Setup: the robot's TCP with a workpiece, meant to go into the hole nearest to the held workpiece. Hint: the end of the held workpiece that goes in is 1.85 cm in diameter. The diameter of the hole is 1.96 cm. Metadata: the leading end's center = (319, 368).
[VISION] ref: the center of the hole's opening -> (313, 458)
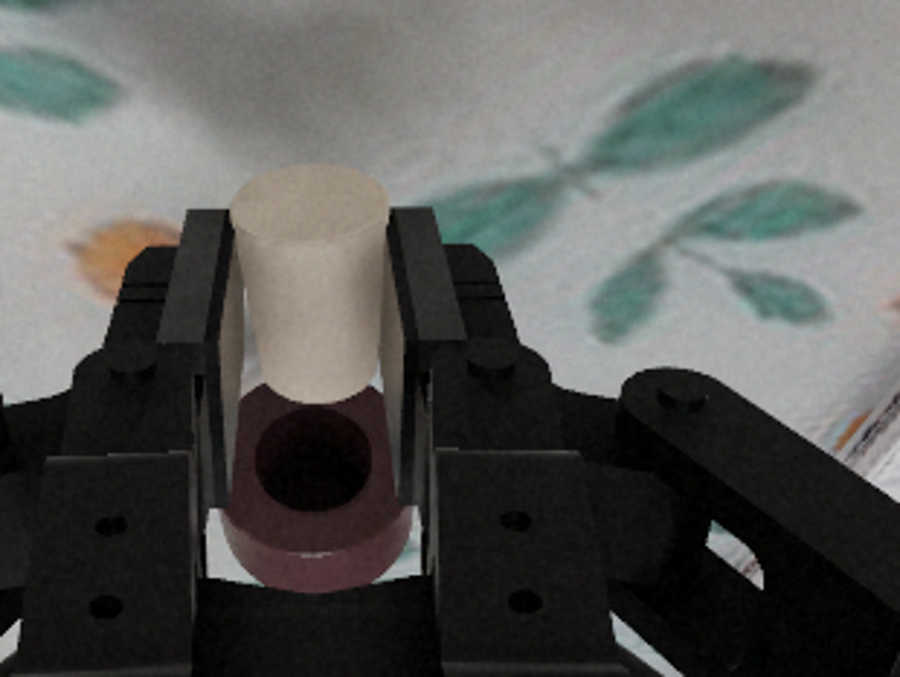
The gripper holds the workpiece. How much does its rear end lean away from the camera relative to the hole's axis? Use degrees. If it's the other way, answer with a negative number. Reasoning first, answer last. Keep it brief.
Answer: If it were straight, the workpiece would be seen about 31° from end-on
It's seen about 52° from end-on
Its rear end leans 52 - 31 = 21° away from the camera, so its leading end points toward the camera
Answer: 21
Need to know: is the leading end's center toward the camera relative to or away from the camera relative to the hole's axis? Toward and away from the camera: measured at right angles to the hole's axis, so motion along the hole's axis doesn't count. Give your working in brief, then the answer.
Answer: Leading end at (319, 368), hole at (313, 458)
Gap along the axis ≈ 35.9 mm
Pushed straight in, it lands at (326, 482)
Its miss has a component of 24.6 px toward the camera
Scale that way ≈ 5.42 px/mm
Offset = 24.6 / 5.42 = 4.5 mm
Answer: toward
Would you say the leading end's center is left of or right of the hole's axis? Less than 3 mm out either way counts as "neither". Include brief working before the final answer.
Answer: Leading end at (319, 368), hole at (313, 458)
Gap along the axis ≈ 35.9 mm
Pushed straight in, it lands at (326, 482)
Its miss has a component of 11.4 px right
Scale that way ≈ 6.06 px/mm
Offset = 11.4 / 6.06 = 1.9 mm
Answer: neither
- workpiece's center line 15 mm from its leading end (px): (314, 278)
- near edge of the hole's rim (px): (316, 512)
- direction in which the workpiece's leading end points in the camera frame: [0.02, 0.79, 0.61]
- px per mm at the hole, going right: 6.0
